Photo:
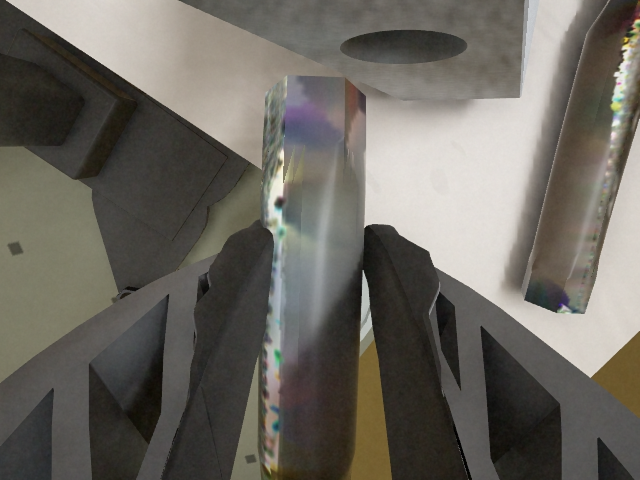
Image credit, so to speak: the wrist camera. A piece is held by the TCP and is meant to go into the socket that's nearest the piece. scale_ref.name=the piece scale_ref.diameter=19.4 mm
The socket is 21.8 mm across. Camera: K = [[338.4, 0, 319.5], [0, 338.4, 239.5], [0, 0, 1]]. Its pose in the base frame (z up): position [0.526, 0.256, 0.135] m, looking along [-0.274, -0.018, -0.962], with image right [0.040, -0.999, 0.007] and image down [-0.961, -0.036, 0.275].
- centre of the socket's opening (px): (401, 49)
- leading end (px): (315, 94)
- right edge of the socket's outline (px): (465, 51)
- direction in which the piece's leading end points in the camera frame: [0.03, -1.00, -0.07]
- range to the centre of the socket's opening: 7.0 cm
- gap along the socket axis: 7.9 mm
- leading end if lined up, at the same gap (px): (396, 97)
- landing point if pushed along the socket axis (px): (317, 45)
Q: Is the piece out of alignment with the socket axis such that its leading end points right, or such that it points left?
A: left
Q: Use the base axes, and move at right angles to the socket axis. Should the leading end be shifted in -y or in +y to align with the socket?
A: -y
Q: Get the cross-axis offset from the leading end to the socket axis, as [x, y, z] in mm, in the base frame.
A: [0.0, -14.8, -0.3]
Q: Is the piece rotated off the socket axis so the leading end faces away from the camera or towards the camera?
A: away
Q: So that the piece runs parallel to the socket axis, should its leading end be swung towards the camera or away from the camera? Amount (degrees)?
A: 11.7° towards
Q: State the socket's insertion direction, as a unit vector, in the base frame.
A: [1.00, 0.00, 0.00]
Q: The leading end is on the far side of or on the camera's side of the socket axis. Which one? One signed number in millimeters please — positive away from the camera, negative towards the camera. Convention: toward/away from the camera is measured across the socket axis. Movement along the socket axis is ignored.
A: -1.8
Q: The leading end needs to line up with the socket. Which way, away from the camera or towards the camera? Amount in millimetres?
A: 1.8 mm away
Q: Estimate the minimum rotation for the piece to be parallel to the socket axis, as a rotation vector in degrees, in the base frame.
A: [0, -12, -1]
